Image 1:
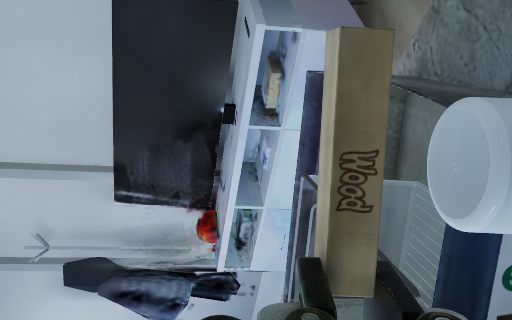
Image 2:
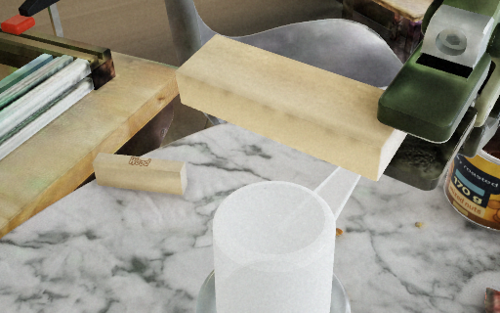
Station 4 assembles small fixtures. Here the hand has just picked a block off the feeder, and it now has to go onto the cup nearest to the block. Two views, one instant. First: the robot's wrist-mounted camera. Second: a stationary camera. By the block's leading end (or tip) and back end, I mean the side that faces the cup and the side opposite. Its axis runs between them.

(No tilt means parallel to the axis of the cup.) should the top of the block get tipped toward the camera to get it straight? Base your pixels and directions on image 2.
no
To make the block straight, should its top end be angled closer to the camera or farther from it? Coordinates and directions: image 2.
It should be angled farther from the camera.
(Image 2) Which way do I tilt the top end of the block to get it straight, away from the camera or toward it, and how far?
Away from the camera, 9 degrees
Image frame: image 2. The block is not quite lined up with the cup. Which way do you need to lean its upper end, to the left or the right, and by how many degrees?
To the right, 2°
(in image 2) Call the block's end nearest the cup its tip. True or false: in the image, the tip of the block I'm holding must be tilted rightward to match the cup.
False
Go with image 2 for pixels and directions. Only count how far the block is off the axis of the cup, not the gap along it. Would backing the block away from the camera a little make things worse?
Yes
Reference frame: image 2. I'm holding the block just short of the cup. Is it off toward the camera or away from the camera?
It's off away from the camera.
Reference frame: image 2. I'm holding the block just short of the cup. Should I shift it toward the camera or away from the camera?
I should shift it toward the camera.
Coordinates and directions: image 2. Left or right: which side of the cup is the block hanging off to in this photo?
right
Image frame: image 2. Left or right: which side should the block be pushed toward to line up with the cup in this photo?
left
